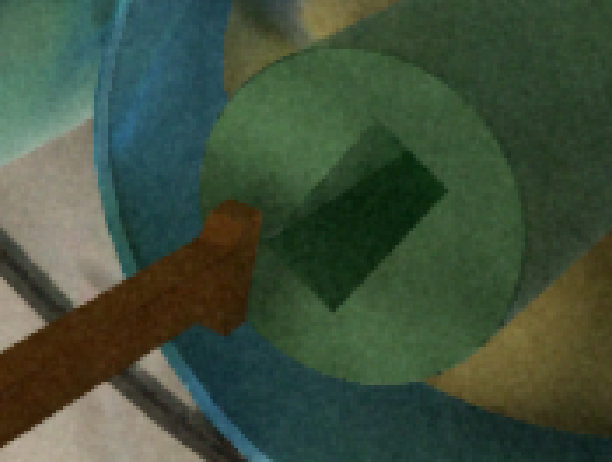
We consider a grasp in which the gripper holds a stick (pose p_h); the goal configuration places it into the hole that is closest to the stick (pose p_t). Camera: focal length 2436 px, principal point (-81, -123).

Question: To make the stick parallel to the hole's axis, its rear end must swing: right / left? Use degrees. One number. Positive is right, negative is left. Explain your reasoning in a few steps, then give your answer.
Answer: Leading end at (237, 260)
30 mm back along its center line: (37, 384)
If it were straight, that would be at (68, 369)
The difference has a component of 32.3 px left
At about 12.8 px/mm, that's 32.3 / 12.8 = 2.5 mm
Its rear end leans asin(2.5 / 30) = 5° that way, so its leading end points right
Answer: +5

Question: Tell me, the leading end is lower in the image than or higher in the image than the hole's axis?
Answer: Lower

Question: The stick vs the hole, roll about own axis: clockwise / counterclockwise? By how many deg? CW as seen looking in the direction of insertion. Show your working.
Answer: Across its leading end, its midline runs from (221, 254) to (254, 266)
Matched to the hole, that would run from (225, 246) to (250, 274)
So it's rolled about 29° counterclockwise
Answer: Counterclockwise, 29 degrees

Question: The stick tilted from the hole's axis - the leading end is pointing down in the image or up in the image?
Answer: Up
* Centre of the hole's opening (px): (355, 216)
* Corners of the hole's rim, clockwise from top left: (377, 117), (450, 188), (333, 313), (263, 243)
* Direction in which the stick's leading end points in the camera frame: [0.58, -0.17, 0.80]
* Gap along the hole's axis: 2.6 mm
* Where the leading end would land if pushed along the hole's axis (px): (250, 252)
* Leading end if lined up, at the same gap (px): (343, 224)
